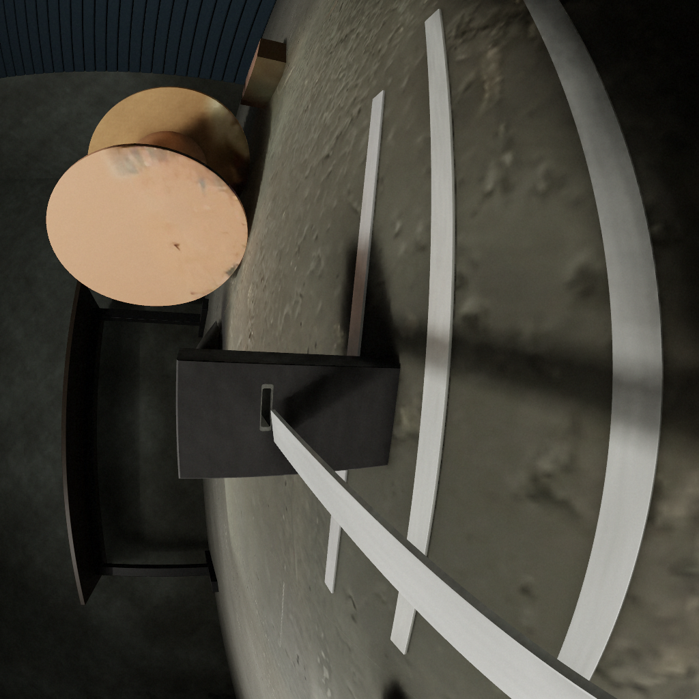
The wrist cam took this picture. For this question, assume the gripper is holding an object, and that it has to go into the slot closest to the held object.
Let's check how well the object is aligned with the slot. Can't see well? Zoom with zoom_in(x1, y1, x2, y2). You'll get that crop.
zoom_in(230, 370, 340, 480)
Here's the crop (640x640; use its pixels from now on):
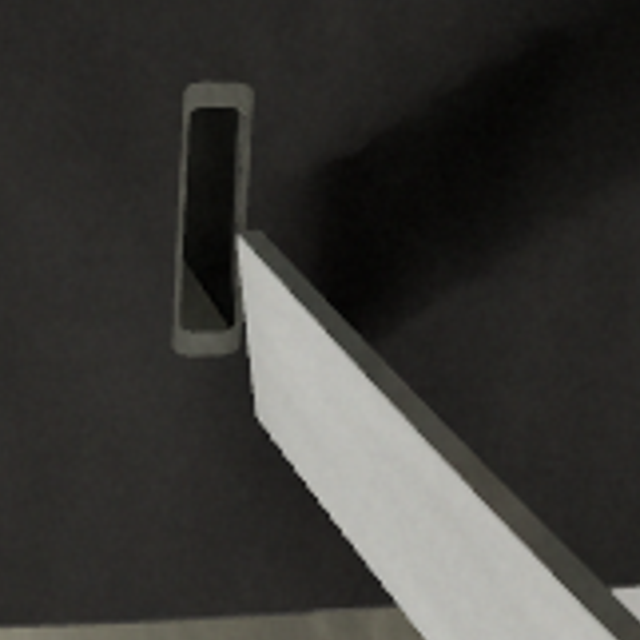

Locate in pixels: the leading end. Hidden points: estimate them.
[259, 326]

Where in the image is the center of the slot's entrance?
[212, 221]

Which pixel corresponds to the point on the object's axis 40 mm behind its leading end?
[460, 565]

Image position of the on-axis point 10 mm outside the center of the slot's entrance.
[244, 263]

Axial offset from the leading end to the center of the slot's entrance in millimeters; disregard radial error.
2.2 mm

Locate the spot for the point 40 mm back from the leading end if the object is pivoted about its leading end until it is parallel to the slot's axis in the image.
[438, 566]

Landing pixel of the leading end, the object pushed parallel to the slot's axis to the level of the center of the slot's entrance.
[252, 316]

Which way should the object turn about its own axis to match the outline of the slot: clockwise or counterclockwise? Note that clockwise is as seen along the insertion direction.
Clockwise

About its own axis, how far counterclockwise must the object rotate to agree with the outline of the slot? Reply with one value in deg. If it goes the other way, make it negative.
-9

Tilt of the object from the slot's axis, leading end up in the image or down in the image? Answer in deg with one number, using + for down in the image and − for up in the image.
0

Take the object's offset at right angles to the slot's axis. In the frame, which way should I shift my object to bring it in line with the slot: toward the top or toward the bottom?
top

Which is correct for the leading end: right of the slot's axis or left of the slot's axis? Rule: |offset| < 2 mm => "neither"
Right

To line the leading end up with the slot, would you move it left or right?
Left

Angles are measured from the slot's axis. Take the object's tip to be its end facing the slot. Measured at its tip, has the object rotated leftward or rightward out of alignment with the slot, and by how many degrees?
Leftward, 2°

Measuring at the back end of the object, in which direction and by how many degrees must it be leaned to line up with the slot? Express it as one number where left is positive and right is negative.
+2°

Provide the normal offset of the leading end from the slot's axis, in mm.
7.8 mm
